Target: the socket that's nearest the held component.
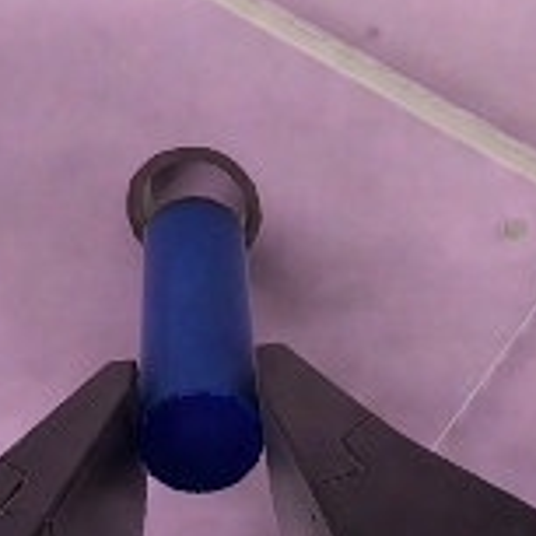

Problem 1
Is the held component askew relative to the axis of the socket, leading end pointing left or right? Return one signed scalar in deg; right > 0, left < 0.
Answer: -11
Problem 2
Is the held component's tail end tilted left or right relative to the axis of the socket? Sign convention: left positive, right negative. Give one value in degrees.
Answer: -11
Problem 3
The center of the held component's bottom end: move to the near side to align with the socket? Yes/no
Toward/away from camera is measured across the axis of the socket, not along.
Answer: yes
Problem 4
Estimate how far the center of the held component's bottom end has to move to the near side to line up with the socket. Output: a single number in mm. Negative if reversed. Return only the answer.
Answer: 3.5
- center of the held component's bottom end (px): (193, 239)
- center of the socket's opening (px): (193, 208)
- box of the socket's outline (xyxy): [140, 160, 246, 256]
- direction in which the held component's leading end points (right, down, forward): [-0.05, -0.34, 0.94]
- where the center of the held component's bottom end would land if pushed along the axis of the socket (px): (197, 230)
